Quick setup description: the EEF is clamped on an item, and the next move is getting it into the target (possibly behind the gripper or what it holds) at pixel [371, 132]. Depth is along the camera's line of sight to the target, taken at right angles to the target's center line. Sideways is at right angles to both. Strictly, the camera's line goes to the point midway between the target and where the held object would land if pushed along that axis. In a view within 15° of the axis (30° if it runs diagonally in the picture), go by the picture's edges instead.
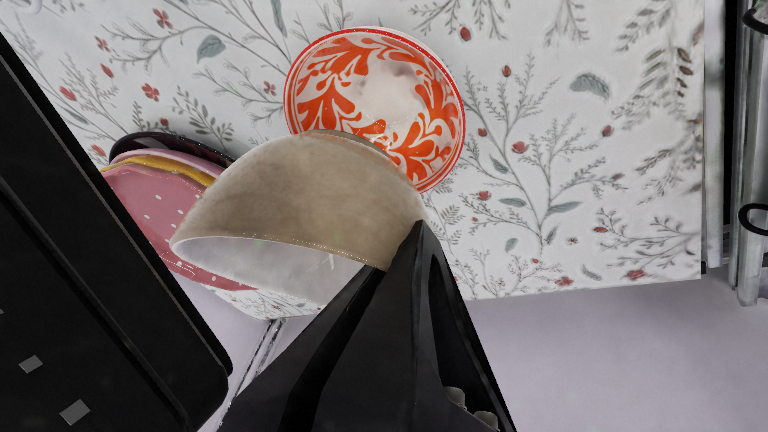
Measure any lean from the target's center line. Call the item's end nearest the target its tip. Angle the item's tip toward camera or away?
away
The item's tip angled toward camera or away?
toward
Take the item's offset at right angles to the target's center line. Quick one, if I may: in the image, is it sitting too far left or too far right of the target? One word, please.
left
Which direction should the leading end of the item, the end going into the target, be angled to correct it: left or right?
right
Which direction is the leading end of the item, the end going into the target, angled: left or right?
left
